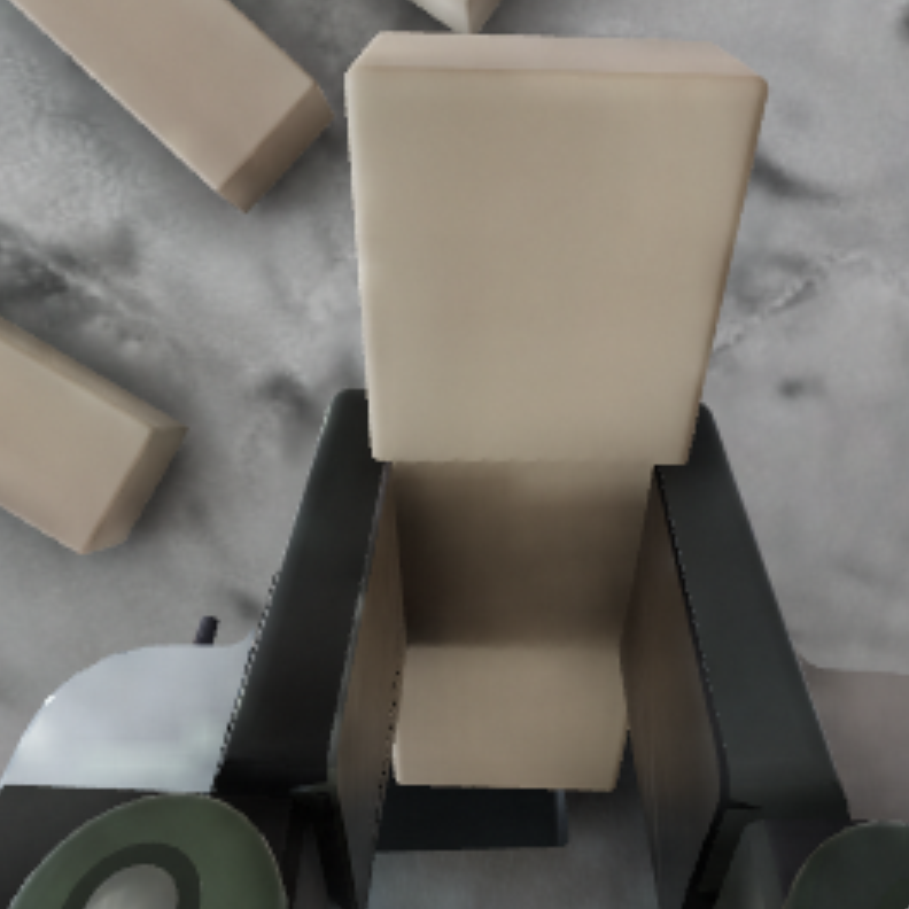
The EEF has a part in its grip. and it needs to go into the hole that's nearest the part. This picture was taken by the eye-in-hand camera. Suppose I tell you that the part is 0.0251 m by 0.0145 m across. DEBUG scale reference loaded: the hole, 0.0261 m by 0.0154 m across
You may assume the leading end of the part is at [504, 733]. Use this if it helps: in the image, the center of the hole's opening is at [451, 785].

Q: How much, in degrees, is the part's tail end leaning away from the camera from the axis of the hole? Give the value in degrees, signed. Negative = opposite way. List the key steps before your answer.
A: If it were straight, the part would be seen about 37° from end-on
It's seen about 33° from end-on
Its tail end leans 37 - 33 = 4° nearer to the camera, so its leading end points further from the camera
Answer: -4
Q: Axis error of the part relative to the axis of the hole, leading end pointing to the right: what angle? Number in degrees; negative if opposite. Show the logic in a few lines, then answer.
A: Leading end at [504, 733]
50 mm back along its center line: [528, 380]
If it were straight, that would be at [488, 362]
The difference has a component of 36.8 px to the right
At about 11.62 px/mm, that's 36.8 / 11.62 = 3.2 mm
Its tail end leans asin(3.2 / 50) = 4° that way, so its leading end points to the left
Answer: -4
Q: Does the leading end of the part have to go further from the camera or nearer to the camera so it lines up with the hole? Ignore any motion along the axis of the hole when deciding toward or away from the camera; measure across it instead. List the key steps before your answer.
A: Leading end at [504, 733], hole at [451, 785]
Gap along the axis ≈ 2.5 mm
Pushed straight in, it lands at [505, 746]
Its miss has a component of 33.8 px further from the camera
Scale that way ≈ 7.48 px/mm
Offset = 33.8 / 7.48 = 4.5 mm
Answer: Nearer
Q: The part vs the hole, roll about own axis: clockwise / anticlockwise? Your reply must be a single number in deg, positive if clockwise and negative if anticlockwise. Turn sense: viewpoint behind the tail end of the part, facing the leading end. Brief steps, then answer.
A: Across its leading end, its midline runs from [401, 730] to [608, 736]
Matched to the hole, that would run from [400, 732] to [608, 734]
So it's rolled about 1° clockwise
Answer: 1
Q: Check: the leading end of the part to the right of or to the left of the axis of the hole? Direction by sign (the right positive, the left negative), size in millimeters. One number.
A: 6.7
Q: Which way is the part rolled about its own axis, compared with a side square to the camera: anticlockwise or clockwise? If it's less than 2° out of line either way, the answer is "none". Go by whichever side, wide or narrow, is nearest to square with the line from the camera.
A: Anticlockwise
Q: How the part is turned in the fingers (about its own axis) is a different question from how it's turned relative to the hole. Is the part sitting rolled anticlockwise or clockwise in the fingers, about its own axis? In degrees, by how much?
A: Anticlockwise, 1°
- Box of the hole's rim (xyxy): [330, 725, 570, 853]
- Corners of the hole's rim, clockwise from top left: [350, 732], [557, 725], [570, 846], [330, 853]
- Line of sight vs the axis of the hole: 34°
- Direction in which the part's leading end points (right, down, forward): [-0.02, 0.82, 0.57]
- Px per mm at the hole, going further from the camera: 7.8
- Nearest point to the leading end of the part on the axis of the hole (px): [450, 771]
